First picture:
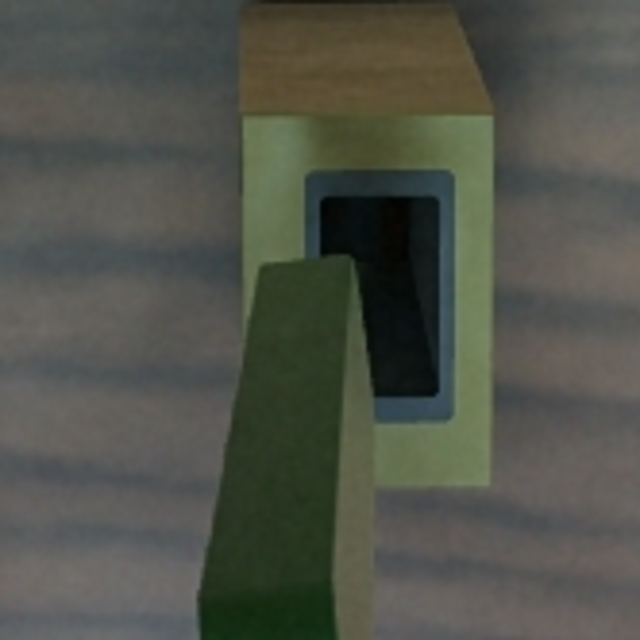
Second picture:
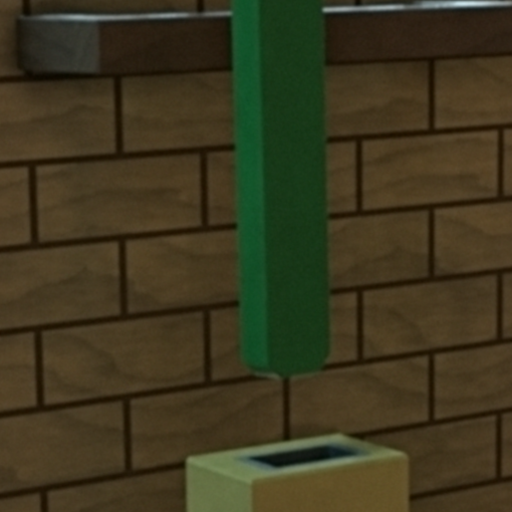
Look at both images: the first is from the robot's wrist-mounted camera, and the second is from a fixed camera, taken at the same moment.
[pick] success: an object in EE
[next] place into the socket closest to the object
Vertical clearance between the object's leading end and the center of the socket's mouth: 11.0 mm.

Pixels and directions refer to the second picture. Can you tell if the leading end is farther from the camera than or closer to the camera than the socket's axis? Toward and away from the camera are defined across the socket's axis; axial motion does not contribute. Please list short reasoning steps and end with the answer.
The second picture: leading end at x=286, y=374, socket at x=303, y=456
The first picture: leading end at x=318, y=340, socket at x=379, y=297
Let g be the gap along the axis, d the offset away from the second picture's camera, and s the offset to the right in the second picture
s ≈ -2.2 mm
In the second picture it looks 11.6 mm out along the axis: 0.98 g + 0.22 d = 11.6
In the first picture it looks -4.3 mm across the axis (right is positive): -0.73 d + 0.68 s = -4.3
Solving: g = 11.0 mm, d = 3.8 mm
So: Farther
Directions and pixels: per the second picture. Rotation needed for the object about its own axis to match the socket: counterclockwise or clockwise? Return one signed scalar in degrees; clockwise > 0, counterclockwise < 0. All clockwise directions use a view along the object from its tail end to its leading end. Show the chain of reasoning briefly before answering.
Across its leading end, its midline runs from x=259, y=377 to x=313, y=370
Matched to the socket, that would run from x=256, y=377 to x=316, y=371
So it's rolled about 7° counterclockwise
So: 7
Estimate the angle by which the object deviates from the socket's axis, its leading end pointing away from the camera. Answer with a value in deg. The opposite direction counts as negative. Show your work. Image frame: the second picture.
If it were straight, the object would be seen about 79° from end-on
It's seen about 83° from end-on
Its tail end leans 83 - 79 = 4° farther from the camera, so its leading end points closer to the camera
So: -4
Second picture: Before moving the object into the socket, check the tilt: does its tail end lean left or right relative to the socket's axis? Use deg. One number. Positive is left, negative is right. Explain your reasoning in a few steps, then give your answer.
Leading end at x=286, y=374
30 mm back along its center line: x=281, y=160
If it were straight, that would be at x=283, y=161
The difference has a component of 2.5 px left
At about 7.21 px/mm, that's 2.5 / 7.21 = 0.3 mm
Its tail end leans asin(0.3 / 30) = 1° that way, so its leading end points right
So: 1
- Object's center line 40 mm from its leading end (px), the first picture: x=297, y=560
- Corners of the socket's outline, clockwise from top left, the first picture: x=319, y=195, x=440, y=195, x=439, y=397, x=320, y=398
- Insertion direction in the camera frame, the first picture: [0.00, -0.16, 0.99]
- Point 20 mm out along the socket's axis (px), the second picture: x=301, y=315
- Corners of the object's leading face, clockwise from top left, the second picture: x=245, y=376, x=299, y=368, x=327, y=372, x=273, y=379
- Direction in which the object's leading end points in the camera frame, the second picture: [0.03, 0.99, 0.15]
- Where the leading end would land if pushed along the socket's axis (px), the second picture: x=287, y=450
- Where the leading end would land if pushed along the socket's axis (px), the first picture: x=313, y=292
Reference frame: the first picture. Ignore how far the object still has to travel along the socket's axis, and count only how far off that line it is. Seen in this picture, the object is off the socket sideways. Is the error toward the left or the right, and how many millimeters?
Toward the left, 4.4 mm
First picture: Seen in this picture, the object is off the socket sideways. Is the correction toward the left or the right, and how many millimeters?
Toward the right, 4.4 mm
